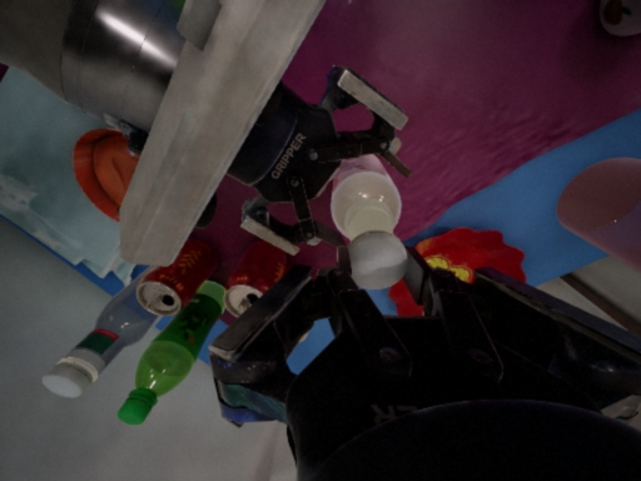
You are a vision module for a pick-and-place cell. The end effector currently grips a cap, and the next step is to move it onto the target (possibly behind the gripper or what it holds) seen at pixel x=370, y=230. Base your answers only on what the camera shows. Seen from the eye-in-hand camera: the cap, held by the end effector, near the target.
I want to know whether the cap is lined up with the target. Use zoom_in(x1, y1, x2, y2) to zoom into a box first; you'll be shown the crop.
zoom_in(300, 190, 430, 320)
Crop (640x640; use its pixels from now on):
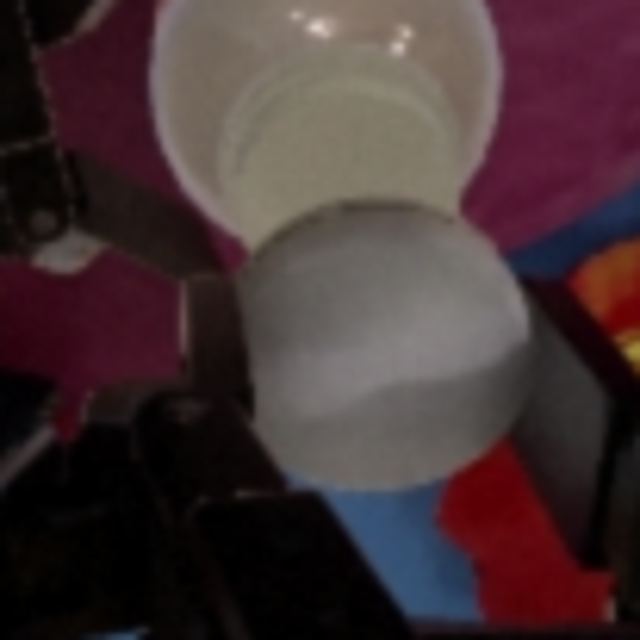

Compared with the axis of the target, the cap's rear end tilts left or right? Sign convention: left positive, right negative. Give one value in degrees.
0

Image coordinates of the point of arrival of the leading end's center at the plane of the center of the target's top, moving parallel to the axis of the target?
x=341, y=220

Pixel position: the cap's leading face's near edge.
x=334, y=200

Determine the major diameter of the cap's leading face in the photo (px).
298 px

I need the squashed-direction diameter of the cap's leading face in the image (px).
247 px

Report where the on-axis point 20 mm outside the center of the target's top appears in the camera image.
x=363, y=262

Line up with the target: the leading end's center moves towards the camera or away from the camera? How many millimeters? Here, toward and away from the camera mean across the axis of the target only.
Towards, 3.1 mm

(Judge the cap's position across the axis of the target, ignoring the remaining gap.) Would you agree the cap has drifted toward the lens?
No

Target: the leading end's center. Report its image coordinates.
x=367, y=326

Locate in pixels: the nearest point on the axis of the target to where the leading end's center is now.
x=374, y=304

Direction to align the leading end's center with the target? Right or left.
Right

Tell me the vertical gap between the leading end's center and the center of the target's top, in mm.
31.8 mm

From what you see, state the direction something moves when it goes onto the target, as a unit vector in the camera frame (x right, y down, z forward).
[0.06, -0.47, 0.88]

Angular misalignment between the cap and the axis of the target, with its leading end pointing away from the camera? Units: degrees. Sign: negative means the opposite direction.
0

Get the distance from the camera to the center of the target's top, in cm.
19.9 cm

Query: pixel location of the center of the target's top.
x=346, y=200
